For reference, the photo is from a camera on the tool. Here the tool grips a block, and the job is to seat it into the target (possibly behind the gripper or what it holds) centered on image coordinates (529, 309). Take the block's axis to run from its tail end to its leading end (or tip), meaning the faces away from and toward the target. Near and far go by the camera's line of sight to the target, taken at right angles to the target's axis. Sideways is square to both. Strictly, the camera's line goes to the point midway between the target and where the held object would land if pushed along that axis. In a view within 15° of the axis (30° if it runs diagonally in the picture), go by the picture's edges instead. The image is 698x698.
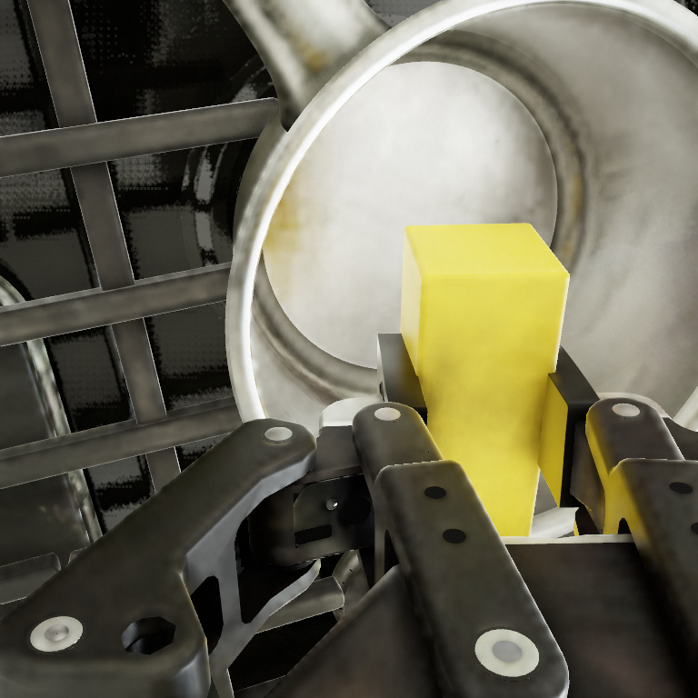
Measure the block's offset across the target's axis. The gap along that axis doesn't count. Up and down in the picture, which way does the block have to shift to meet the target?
Up
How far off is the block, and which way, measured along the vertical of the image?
25 mm toward the bottom
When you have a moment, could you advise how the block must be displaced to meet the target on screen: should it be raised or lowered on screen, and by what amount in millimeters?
Raised, 25 mm
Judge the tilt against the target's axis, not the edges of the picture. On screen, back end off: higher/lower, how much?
Lower, 11.4°
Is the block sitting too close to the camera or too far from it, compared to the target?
Too close
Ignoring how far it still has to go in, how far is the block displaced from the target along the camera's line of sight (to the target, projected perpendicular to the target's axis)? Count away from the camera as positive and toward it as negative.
-12 mm
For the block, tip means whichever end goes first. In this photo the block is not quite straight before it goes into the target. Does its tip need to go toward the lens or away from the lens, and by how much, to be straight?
Toward the lens, 7.9°
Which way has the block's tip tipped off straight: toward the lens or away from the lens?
Away from the lens, by 7.9°.
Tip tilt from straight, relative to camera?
7.9° away from the camera.
